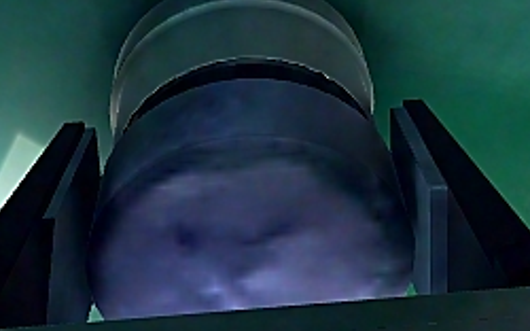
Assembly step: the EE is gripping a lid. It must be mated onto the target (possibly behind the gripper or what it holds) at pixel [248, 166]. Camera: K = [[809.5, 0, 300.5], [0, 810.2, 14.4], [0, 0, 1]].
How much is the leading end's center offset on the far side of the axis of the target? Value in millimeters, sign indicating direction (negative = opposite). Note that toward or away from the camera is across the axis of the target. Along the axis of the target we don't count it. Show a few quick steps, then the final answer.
Leading end at (250, 202), target at (248, 166)
Gap along the axis ≈ 8.4 mm
Pushed straight on, it lands at (248, 175)
Its miss has a component of 9.2 px farther from the camera
Scale that way ≈ 3.54 px/mm
Offset = 9.2 / 3.54 = 2.6 mm
Answer: 2.6

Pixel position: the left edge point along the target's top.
(111, 179)

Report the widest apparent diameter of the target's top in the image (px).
270 px

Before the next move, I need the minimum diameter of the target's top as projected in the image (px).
208 px

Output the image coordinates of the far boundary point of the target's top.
(255, 262)

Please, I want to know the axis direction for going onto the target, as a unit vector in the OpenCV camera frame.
[-0.11, -0.50, 0.86]

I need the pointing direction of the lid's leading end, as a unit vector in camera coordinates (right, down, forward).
[-0.08, -0.49, 0.87]

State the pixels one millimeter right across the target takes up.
4.6

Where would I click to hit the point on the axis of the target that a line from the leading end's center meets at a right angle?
(250, 192)

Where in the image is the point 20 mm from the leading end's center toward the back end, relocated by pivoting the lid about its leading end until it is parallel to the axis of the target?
(256, 276)
